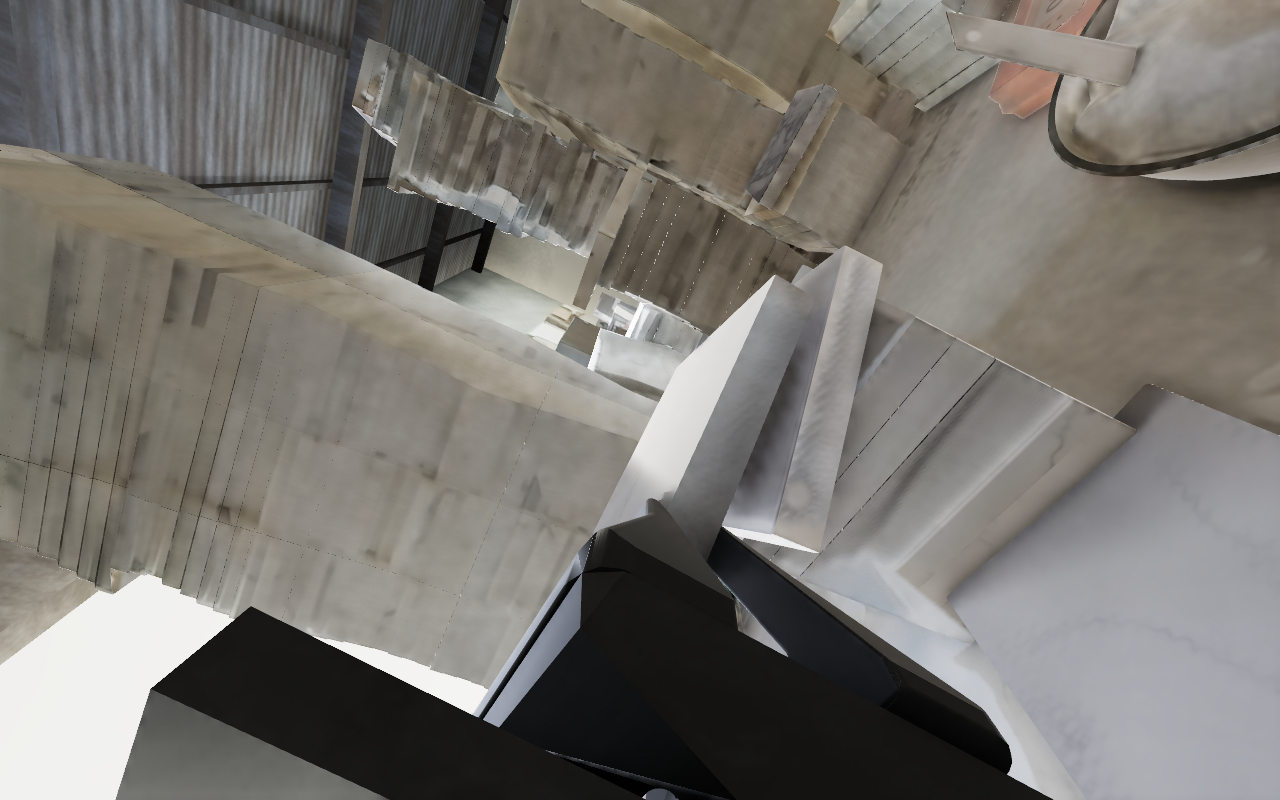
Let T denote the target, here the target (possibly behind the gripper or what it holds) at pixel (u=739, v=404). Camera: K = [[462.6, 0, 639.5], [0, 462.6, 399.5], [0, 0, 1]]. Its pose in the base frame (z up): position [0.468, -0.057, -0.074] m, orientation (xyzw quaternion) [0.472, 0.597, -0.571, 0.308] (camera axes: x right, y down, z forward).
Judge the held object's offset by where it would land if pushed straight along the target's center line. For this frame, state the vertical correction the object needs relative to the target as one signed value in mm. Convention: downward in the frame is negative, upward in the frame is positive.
+24 mm
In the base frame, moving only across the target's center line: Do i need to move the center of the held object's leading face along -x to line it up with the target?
Yes
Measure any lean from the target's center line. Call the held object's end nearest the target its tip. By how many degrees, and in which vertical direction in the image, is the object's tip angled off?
7° down
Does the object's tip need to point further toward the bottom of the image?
No
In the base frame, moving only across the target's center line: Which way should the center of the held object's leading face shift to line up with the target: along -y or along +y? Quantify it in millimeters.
5 mm -y
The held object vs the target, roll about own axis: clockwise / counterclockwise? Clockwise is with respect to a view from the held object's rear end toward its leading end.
Counterclockwise
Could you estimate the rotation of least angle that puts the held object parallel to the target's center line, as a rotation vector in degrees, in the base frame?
[-2, 7, 0]
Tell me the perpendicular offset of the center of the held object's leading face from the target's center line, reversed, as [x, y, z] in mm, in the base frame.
[-25.6, -4.6, 0.0]
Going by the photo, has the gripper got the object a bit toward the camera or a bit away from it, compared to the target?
A bit toward the camera, 9 mm.
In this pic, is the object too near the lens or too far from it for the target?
Too near
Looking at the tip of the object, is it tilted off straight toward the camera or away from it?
Toward
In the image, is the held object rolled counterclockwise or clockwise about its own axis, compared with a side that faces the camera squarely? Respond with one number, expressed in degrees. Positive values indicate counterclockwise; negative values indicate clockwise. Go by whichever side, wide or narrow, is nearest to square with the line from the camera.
18
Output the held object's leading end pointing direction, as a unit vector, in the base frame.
[0.12, 0.04, -0.99]
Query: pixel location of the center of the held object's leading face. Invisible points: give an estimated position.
(697, 453)
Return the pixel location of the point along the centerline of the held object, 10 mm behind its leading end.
(674, 440)
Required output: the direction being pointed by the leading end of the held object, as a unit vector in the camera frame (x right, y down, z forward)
[0.86, 0.50, 0.10]
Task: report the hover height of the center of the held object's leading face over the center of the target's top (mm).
11
